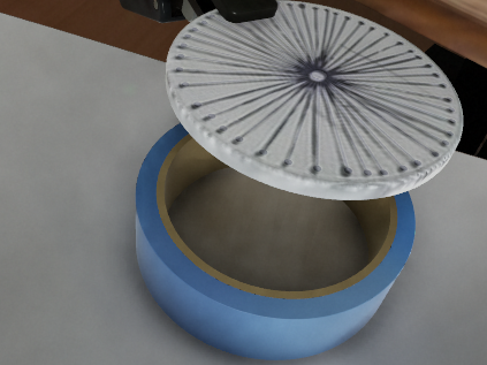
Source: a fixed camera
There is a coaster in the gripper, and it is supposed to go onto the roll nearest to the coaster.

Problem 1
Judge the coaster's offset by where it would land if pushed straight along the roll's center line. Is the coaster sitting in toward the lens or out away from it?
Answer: out

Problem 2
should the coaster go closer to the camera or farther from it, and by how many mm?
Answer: closer to the camera, 29.2 mm

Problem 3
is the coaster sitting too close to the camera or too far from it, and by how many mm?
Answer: too far from the camera, 29.2 mm

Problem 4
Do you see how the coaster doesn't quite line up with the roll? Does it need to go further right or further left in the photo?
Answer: It needs to go further left.
